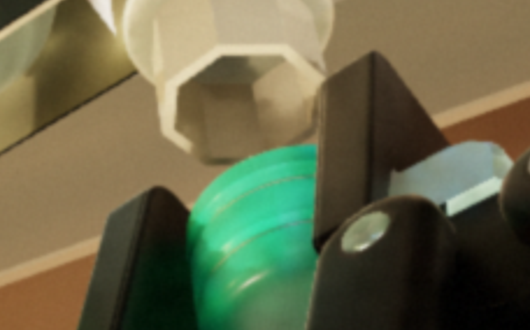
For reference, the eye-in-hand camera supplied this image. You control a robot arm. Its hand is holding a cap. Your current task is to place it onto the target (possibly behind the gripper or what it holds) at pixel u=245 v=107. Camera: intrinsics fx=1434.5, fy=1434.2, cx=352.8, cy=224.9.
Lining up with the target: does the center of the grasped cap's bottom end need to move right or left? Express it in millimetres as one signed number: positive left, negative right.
3.1

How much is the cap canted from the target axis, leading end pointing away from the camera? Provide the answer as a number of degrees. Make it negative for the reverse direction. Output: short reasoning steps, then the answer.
If it were straight, the cap would be seen about 48° from end-on
It's seen about 46° from end-on
Its tail end leans 48 - 46 = 2° closer to the camera, so its leading end points farther from the camera
=> 2

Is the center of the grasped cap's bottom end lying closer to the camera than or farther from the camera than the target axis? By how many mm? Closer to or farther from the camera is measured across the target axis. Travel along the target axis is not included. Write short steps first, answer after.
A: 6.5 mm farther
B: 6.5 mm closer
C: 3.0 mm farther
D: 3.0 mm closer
Leading end at (296, 226), target at (245, 107)
Gap along the axis ≈ 14.0 mm
Pushed straight on, it lands at (278, 141)
Its miss has a component of 39.6 px farther from the camera
Scale that way ≈ 6.06 px/mm
Offset = 39.6 / 6.06 = 6.5 mm
=> A
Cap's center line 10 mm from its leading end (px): (310, 290)
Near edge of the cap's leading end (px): (281, 144)
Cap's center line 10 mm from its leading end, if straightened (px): (310, 292)
